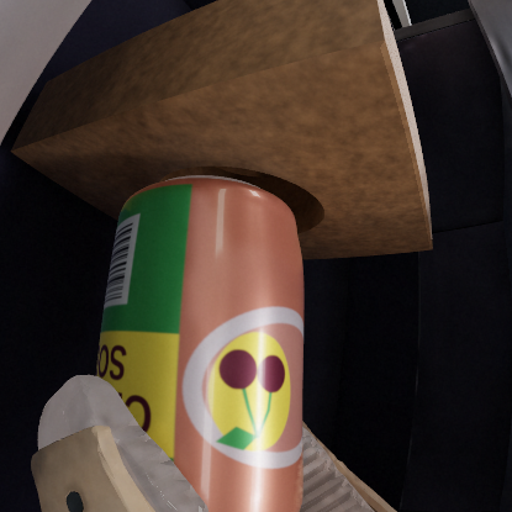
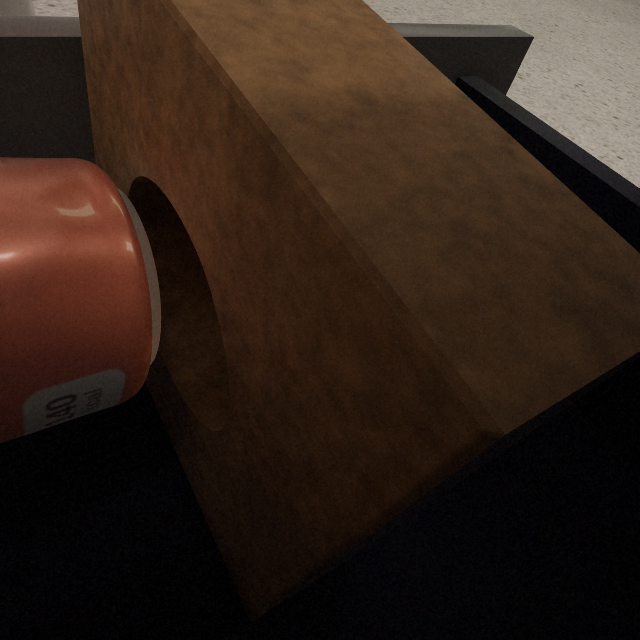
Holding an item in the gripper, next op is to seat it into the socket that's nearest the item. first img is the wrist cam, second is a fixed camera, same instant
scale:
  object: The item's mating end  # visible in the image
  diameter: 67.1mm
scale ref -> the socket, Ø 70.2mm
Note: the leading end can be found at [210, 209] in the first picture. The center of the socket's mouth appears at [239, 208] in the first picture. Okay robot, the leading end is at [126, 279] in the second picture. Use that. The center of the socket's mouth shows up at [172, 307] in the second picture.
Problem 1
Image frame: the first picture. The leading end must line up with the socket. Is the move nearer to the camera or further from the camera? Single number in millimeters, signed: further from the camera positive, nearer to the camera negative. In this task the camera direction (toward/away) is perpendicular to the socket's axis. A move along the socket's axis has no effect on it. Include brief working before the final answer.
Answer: The first picture: leading end at [210, 209], socket at [239, 208]
The second picture: leading end at [126, 279], socket at [172, 307]
Let g be the gap along the axis, d the offset away from the first picture's camera, and s the offset to the right in the first picture
s ≈ -11.5 mm
In the first picture it looks 2.3 mm out along the axis: 0.92 g + 0.39 d + 0.02 s = 2.3
In the second picture it looks -11.0 mm across the axis (down is positive): 1.0 d + 0.01 s = -11.0
Solving: g = 7.4 mm, d = -10.9 mm
=> 10.9
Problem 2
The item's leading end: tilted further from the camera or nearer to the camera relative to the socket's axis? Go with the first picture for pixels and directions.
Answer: Further
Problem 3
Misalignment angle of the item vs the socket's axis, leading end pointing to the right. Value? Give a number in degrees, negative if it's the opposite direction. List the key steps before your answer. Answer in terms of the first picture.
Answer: Leading end at [210, 209]
50 mm back along its center line: [202, 341]
If it were straight, that would be at [185, 340]
The difference has a component of 17.7 px to the right
At about 2.99 px/mm, that's 17.7 / 2.99 = 5.9 mm
Its back end leans asin(5.9 / 50) = 7° that way, so its leading end points to the left
=> -7
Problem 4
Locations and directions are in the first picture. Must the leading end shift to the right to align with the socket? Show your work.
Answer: Leading end at [210, 209], socket at [239, 208]
Gap along the axis ≈ 7.2 mm
Pushed straight in, it lands at [213, 193]
Its miss has a component of 28.5 px to the left
Scale that way ≈ 2.48 px/mm
Offset = 28.5 / 2.48 = 11.5 mm
=> Yes
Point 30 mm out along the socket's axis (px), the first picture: [228, 278]
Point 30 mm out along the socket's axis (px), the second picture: [51, 341]
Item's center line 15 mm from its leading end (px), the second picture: [68, 288]
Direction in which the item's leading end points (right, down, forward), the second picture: [0.78, -0.20, 0.60]
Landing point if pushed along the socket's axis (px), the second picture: [151, 273]
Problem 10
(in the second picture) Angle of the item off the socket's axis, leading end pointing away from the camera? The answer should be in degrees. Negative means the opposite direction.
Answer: 7
